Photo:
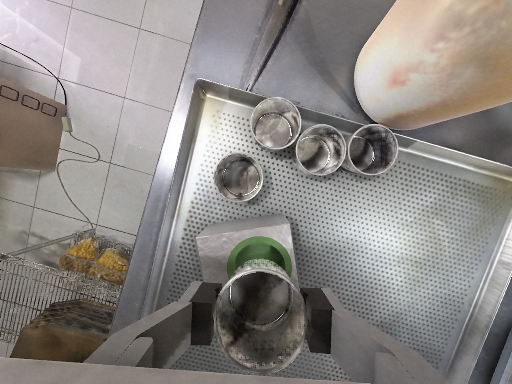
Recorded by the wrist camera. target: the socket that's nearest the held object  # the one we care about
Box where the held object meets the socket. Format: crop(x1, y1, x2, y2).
crop(160, 194, 350, 384)
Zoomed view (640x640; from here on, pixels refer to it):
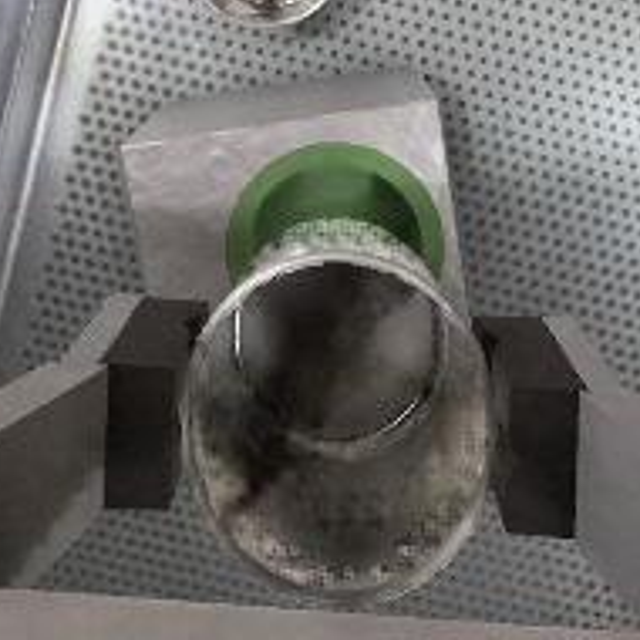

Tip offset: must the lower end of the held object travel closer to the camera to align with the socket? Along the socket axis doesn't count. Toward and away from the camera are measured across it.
no

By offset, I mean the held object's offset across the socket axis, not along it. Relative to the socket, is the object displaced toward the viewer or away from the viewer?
Toward the viewer

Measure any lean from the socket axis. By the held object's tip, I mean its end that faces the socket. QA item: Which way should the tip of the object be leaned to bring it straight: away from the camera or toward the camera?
The tip should be leaned 12° toward the camera.

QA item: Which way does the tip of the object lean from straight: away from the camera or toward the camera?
The tip leans 12° away from the camera.

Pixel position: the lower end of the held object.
(336, 329)

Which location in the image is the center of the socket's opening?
(334, 249)

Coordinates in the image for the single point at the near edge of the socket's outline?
(331, 163)

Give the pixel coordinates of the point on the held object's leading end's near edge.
(332, 215)

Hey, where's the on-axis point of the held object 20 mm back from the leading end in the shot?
(337, 403)

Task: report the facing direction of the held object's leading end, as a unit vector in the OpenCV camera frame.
[0.02, 0.14, 0.99]

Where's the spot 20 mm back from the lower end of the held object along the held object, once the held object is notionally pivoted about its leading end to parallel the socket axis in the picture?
(340, 434)

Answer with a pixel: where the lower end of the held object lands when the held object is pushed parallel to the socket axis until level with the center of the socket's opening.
(333, 239)
